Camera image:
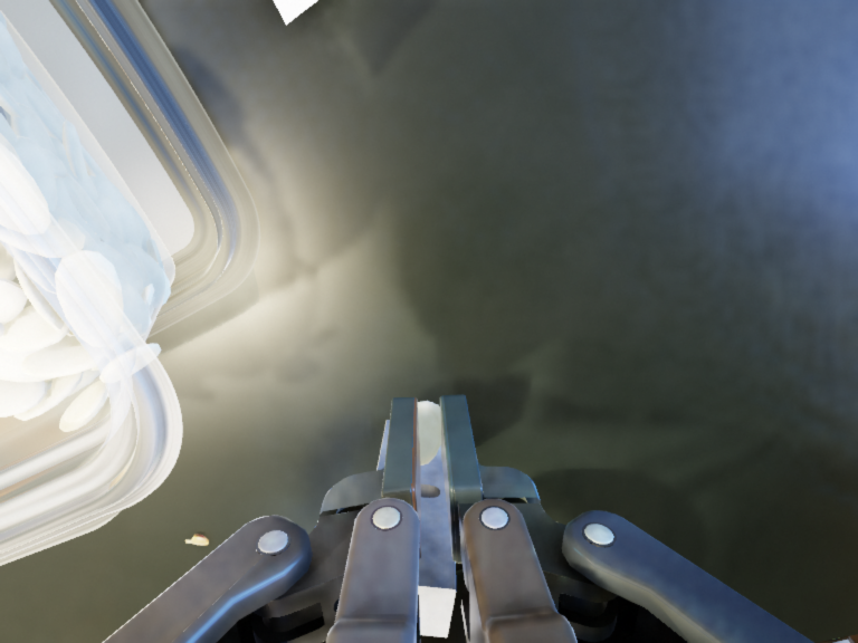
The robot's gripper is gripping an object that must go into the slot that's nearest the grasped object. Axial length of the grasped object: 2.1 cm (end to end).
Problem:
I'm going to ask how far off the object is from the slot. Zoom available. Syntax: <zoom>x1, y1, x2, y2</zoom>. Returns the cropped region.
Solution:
<zoom>340, 330, 510, 500</zoom>
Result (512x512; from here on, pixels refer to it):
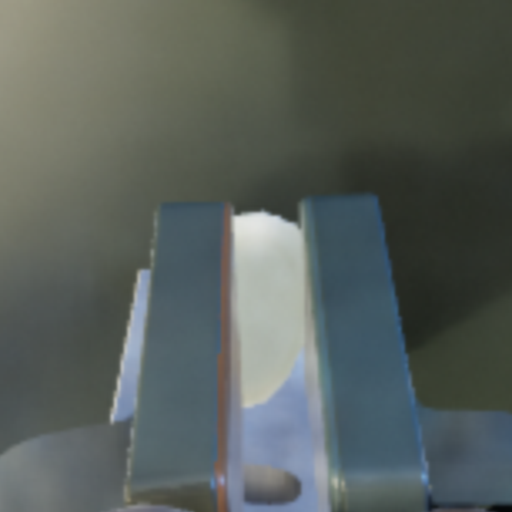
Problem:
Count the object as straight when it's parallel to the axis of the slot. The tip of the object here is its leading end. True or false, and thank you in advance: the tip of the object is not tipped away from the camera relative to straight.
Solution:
True
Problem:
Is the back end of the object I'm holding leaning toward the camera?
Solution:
No.
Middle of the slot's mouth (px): (230, 481)
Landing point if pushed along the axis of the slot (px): (231, 475)
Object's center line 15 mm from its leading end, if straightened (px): (253, 280)
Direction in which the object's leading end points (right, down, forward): [-0.10, 0.93, 0.36]
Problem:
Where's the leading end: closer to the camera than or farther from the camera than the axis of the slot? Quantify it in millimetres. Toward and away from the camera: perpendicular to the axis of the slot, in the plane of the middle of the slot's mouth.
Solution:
1 mm farther
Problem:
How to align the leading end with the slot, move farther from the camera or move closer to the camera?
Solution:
Closer
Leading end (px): (239, 406)
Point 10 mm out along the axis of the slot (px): (238, 403)
